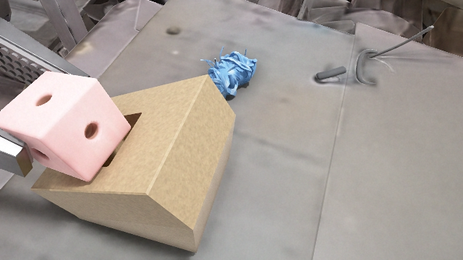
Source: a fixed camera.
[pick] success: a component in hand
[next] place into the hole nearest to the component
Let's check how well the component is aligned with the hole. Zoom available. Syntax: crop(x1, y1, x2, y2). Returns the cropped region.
crop(0, 40, 210, 250)
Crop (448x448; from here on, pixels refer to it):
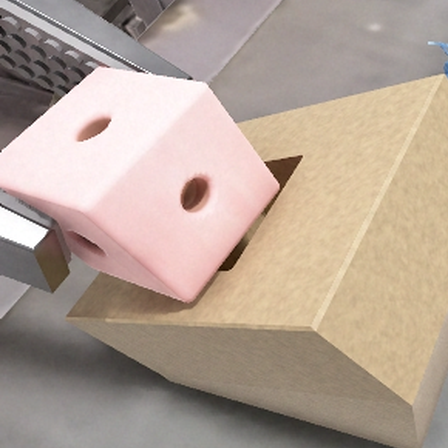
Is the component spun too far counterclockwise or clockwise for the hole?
Clockwise
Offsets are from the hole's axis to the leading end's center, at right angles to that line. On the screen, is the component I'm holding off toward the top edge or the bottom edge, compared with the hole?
bottom
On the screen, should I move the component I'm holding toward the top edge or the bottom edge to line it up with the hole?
top
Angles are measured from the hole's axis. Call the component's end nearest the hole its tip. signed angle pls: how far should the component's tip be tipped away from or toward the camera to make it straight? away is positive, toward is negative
-14.8°
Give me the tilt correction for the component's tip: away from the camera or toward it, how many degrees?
Toward the camera, 14.8°
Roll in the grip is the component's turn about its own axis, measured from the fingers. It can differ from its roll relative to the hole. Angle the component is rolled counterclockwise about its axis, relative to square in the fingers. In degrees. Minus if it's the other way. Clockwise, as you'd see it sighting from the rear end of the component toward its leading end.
-5.4
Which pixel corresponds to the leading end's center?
[189, 227]
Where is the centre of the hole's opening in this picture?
[225, 213]
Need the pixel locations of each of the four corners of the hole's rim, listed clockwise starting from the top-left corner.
[220, 169], [304, 154], [231, 271], [144, 274]
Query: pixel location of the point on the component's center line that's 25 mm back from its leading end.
[108, 144]
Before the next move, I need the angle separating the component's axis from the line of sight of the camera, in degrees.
52.6°
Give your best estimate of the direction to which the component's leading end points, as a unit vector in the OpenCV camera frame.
[0.21, 0.64, 0.74]
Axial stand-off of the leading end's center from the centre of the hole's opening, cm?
0.43 cm
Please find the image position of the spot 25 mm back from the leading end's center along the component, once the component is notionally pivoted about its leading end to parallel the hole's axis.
[84, 145]
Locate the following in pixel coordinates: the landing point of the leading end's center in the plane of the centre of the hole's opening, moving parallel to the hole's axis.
[205, 240]
